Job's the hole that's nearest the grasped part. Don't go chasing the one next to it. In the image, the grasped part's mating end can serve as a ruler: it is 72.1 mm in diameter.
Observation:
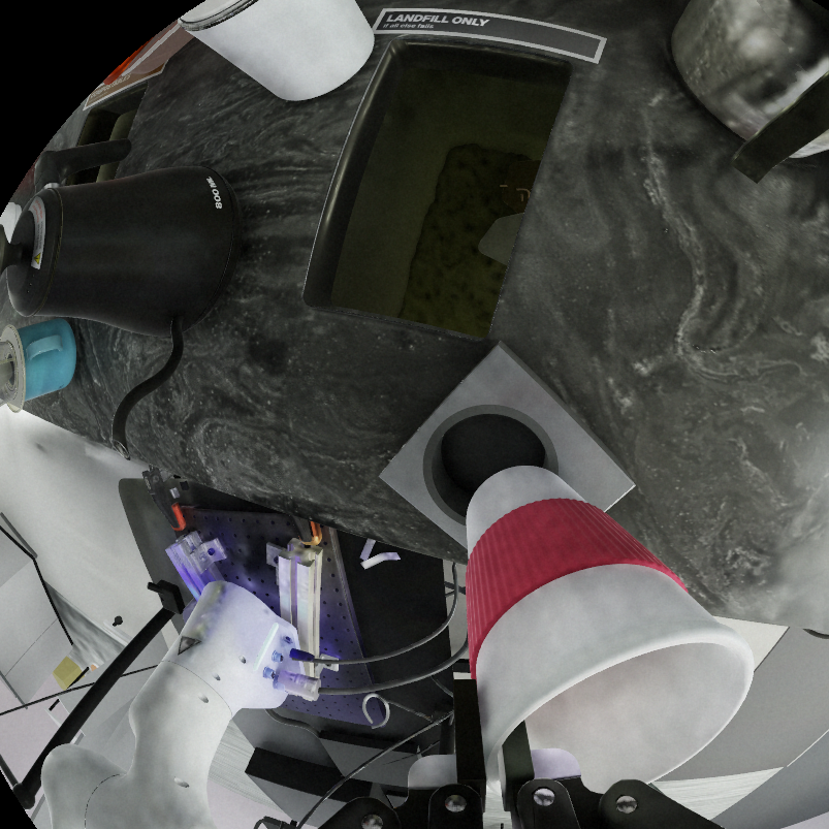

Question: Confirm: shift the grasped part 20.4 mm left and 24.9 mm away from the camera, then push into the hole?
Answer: Not yet. That move goes the wrong way. Swing the grasped part's tail end 10.8° left and 3.0° away from the camera, pivoting on its leading end. Move the grasped part 20.4 mm left and 24.9 mm toward the camera. Then push it straight in.
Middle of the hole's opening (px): (490, 471)
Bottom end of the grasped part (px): (521, 517)
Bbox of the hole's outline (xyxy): [432, 413, 549, 523]
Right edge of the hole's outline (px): (549, 474)
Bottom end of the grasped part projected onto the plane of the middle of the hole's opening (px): (521, 509)
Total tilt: 11.3°
